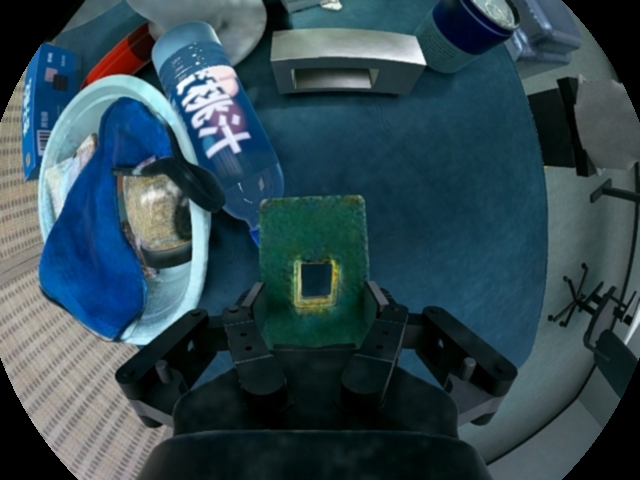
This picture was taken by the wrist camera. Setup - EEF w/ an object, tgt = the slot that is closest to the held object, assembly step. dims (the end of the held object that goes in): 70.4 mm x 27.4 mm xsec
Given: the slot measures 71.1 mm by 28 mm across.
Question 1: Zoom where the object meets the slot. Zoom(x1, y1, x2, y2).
zoom(110, 0, 480, 370)
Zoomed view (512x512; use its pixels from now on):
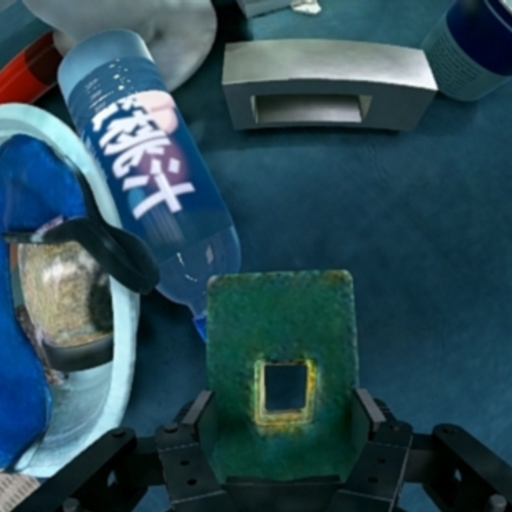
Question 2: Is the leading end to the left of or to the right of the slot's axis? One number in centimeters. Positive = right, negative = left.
-2.26
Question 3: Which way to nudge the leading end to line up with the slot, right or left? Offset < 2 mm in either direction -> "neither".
Right
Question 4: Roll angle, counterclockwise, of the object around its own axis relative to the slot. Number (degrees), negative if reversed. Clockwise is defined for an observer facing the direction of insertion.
0
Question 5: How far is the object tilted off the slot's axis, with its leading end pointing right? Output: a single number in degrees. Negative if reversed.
0
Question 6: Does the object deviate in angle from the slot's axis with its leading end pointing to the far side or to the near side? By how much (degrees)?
Far side, 4°
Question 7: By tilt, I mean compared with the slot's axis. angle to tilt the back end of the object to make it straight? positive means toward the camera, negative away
-4°
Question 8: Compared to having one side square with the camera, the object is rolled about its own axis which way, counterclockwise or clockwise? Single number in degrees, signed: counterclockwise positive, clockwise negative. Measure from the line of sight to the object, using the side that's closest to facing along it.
+1
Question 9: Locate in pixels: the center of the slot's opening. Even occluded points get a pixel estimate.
(311, 107)
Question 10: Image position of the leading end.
(280, 277)
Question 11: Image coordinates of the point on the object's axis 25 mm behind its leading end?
(281, 326)
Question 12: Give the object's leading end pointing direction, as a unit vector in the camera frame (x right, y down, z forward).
[-0.03, -1.00, 0.08]
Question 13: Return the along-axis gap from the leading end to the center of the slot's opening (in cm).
10.74 cm
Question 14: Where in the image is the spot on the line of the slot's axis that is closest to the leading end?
(324, 275)
